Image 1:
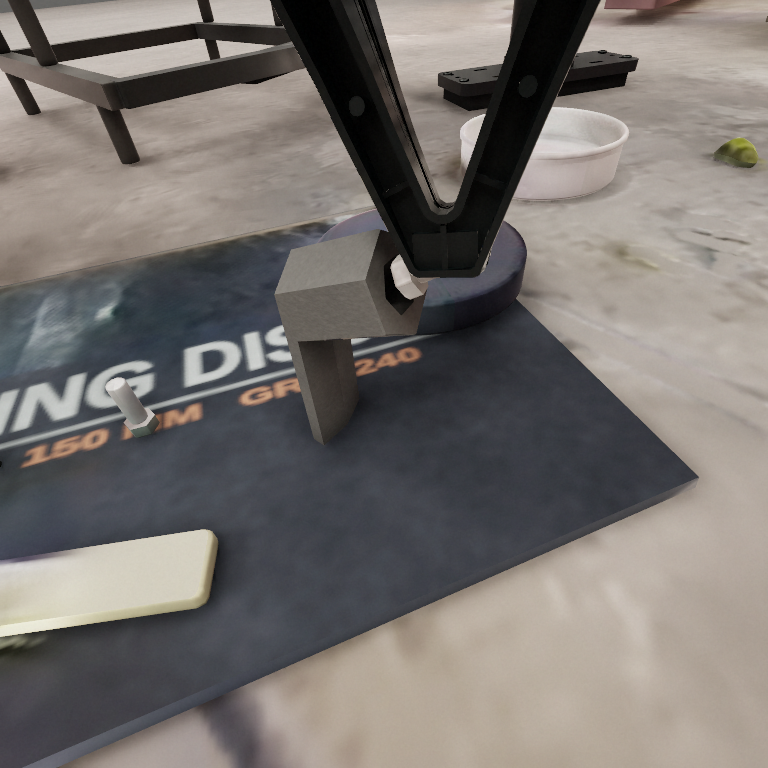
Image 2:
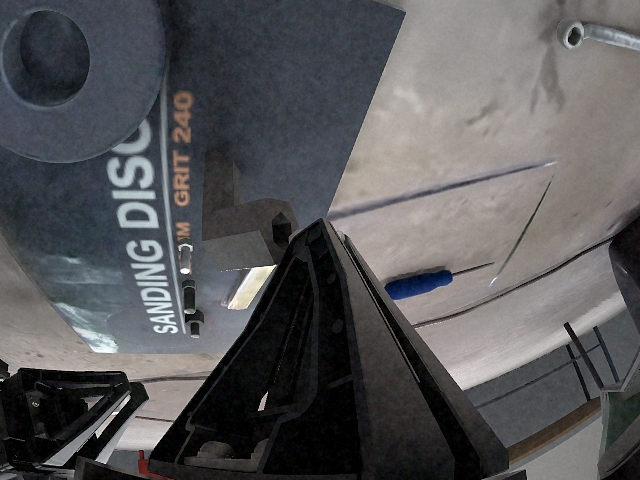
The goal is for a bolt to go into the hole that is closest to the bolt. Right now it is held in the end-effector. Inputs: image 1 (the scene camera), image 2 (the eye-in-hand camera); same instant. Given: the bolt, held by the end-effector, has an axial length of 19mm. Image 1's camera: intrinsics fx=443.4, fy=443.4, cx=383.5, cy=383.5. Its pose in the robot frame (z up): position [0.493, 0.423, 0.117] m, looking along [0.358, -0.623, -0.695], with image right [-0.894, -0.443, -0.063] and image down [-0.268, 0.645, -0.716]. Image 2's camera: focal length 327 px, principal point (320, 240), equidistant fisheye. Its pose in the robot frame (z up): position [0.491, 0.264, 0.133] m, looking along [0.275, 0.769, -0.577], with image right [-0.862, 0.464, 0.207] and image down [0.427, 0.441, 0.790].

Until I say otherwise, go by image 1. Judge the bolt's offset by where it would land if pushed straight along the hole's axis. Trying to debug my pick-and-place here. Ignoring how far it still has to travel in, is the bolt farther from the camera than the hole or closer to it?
Closer
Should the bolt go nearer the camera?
No
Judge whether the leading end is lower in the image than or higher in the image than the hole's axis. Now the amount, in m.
0.0012 m higher
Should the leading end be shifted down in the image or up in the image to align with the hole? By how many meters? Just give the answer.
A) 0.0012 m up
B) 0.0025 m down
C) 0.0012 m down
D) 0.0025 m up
C
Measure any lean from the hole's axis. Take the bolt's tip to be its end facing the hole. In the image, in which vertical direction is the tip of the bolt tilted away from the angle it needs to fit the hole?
Down
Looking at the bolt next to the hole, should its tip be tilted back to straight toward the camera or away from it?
Its tip should be tilted back away from the camera.
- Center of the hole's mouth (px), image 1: (399, 284)
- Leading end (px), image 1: (400, 278)
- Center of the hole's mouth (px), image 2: (282, 231)
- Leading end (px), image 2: (297, 244)
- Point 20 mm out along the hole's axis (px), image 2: (334, 222)
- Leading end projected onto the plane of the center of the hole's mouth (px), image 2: (287, 245)
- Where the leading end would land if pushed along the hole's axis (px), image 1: (385, 281)
